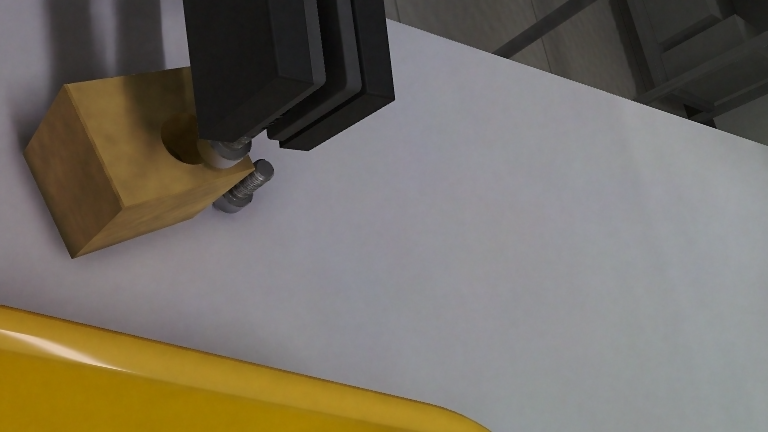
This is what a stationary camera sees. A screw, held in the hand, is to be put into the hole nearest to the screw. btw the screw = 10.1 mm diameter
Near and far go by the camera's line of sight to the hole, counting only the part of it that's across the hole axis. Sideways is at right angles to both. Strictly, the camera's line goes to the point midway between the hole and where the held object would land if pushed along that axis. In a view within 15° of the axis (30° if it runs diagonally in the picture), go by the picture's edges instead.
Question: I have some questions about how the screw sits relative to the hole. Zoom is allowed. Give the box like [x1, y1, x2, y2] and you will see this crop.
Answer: [100, 50, 280, 230]
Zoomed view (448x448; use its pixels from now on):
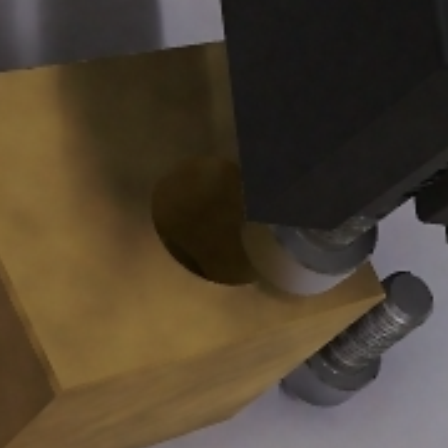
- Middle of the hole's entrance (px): x=220, y=220
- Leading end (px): x=293, y=241
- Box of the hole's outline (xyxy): [150, 156, 286, 285]
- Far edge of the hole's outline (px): x=261, y=181
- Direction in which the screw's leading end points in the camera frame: [-0.63, 0.27, 0.73]
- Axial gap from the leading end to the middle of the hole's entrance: 2.4 mm
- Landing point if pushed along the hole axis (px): x=280, y=252
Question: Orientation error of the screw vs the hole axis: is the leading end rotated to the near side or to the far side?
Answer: Far side
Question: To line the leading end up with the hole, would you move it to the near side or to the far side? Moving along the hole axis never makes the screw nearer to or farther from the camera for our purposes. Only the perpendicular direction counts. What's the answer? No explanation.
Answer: Near side
